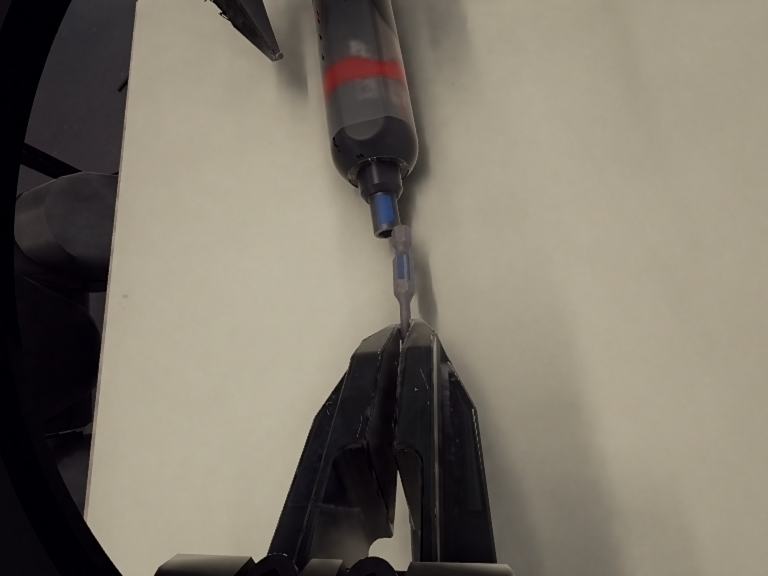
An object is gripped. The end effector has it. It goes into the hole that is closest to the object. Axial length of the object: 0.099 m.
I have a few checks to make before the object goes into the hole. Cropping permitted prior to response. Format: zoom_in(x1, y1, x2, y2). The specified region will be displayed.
zoom_in(330, 200, 460, 330)
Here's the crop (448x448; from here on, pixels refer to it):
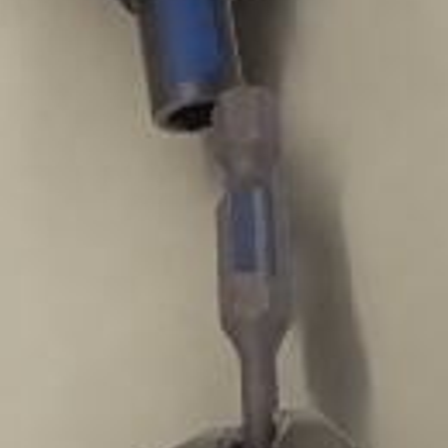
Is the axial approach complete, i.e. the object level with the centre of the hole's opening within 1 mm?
Yes
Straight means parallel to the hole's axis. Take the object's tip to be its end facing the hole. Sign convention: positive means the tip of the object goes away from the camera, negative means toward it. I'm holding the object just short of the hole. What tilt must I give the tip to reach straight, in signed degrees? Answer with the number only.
-12
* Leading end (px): (245, 98)
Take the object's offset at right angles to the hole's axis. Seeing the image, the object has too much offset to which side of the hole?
The right
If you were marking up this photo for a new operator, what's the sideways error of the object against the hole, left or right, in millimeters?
Right, 5.0 mm
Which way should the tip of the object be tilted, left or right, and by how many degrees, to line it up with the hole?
Left, 6 degrees
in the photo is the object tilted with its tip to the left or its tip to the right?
right
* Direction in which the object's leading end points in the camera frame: [-0.02, -0.91, 0.41]
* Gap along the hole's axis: 0.8 mm
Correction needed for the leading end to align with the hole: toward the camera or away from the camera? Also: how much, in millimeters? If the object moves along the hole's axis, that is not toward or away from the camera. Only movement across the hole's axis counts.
Away, 4.9 mm
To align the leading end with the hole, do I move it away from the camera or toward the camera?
Away
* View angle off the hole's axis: 69°
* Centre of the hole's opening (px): (200, 116)
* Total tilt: 13°
